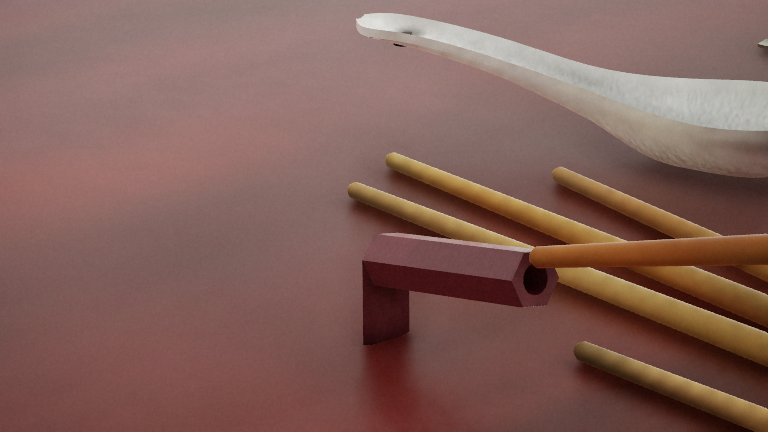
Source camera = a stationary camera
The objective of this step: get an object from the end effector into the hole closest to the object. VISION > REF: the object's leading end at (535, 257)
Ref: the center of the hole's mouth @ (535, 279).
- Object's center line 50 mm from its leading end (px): (703, 251)
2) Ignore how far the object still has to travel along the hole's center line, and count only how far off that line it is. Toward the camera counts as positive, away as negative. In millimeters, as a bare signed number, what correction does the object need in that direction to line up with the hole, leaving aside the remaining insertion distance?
-3
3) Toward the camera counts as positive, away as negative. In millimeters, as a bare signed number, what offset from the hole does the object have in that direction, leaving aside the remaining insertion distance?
3
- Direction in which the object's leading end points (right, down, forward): [-0.54, 0.04, 0.84]
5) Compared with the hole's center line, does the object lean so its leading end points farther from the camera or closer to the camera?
Farther
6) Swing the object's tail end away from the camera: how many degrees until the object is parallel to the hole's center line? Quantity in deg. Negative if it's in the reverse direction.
6
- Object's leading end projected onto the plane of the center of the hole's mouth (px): (528, 256)
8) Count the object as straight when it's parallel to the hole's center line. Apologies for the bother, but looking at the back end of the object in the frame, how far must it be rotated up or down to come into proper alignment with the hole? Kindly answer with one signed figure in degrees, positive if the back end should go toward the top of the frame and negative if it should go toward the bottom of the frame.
-5°
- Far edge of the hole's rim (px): (547, 280)
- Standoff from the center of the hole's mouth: 2 mm
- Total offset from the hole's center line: 5 mm
